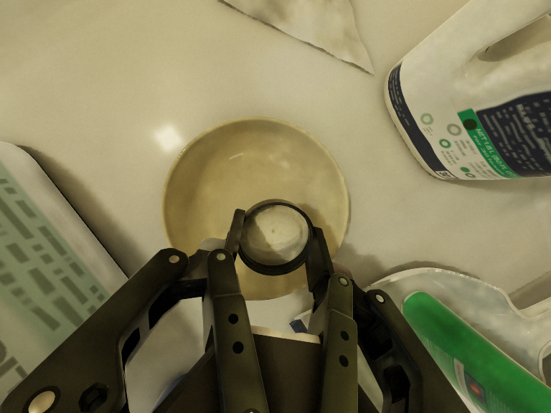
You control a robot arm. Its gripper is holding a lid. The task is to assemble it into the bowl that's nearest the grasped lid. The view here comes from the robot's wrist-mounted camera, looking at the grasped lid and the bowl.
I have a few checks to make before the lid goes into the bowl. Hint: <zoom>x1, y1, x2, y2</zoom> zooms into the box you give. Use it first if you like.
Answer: <zoom>120, 60, 450, 390</zoom>
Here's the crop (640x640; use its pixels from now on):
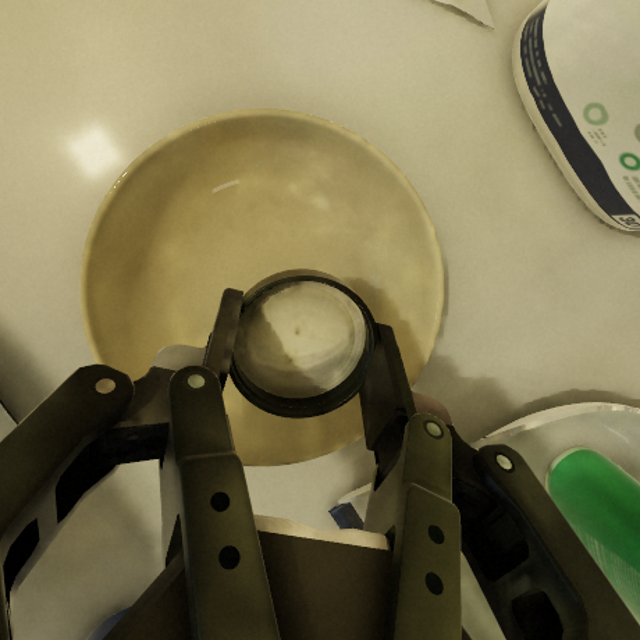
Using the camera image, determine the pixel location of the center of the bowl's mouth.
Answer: [269, 300]
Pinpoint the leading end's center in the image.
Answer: [299, 336]
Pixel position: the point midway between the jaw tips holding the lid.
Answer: [303, 322]
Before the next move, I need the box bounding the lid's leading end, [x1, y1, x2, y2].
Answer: [227, 268, 368, 399]
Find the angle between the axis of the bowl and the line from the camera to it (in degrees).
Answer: 11
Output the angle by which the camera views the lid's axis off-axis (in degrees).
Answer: 22
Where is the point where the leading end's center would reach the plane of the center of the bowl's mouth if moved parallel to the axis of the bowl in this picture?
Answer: [294, 322]
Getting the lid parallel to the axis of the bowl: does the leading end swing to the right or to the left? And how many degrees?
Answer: 1 degree left
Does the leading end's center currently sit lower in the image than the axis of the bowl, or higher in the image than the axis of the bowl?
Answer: Lower
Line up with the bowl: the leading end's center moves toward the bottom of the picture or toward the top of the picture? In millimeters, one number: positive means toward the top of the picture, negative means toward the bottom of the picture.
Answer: 9.3
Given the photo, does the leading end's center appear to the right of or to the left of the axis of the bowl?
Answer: Right
